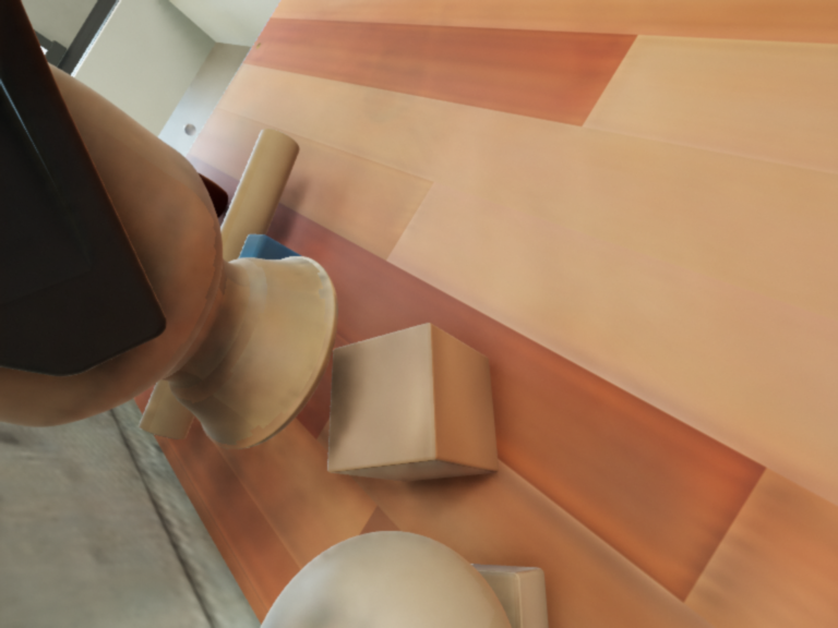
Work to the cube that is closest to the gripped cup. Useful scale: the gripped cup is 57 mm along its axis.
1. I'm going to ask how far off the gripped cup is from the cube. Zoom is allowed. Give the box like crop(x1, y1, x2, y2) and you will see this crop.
crop(80, 218, 490, 628)
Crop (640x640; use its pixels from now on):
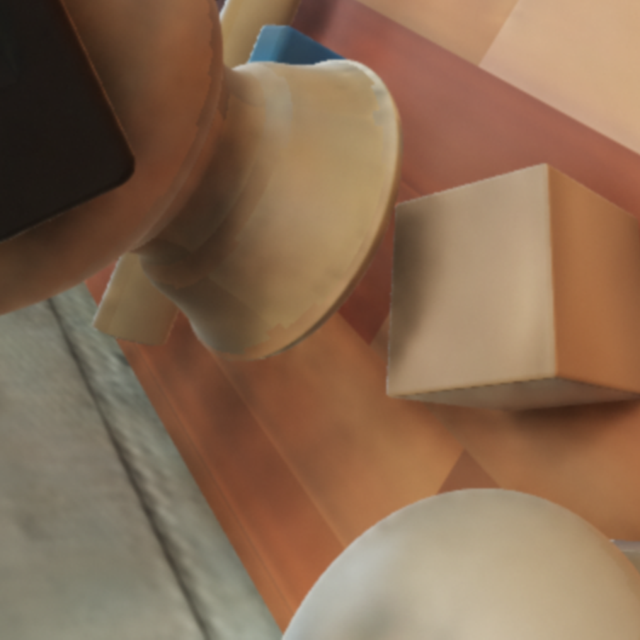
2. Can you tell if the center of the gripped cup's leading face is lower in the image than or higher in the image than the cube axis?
Higher
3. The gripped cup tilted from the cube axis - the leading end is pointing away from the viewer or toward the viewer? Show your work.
Leading end at [295, 205]
20 mm back along its center line: [155, 146]
If it were straight, that would be at [157, 156]
The difference has a component of 6.8 px away from the viewer
At about 4.44 px/mm, that's 6.8 / 4.44 = 1.5 mm
Its tail end leans asin(1.5 / 20) = 4° that way, so its leading end points toward the viewer
=> Toward
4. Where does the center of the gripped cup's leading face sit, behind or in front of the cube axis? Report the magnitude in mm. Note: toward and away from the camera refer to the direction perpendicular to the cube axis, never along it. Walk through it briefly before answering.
Leading end at [295, 205], cube at [465, 279]
Gap along the axis ≈ 19.9 mm
Pushed straight on, it lands at [396, 241]
Its miss has a component of 77.2 px away from the viewer
Scale that way ≈ 5.03 px/mm
Offset = 77.2 / 5.03 = 15.3 mm
=> Behind, 15.3 mm
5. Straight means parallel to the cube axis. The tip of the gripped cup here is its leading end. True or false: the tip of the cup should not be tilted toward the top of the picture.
False
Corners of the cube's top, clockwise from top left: [395, 200], [549, 160], [554, 379], [383, 395]
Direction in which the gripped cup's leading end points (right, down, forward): [0.58, 0.39, 0.71]
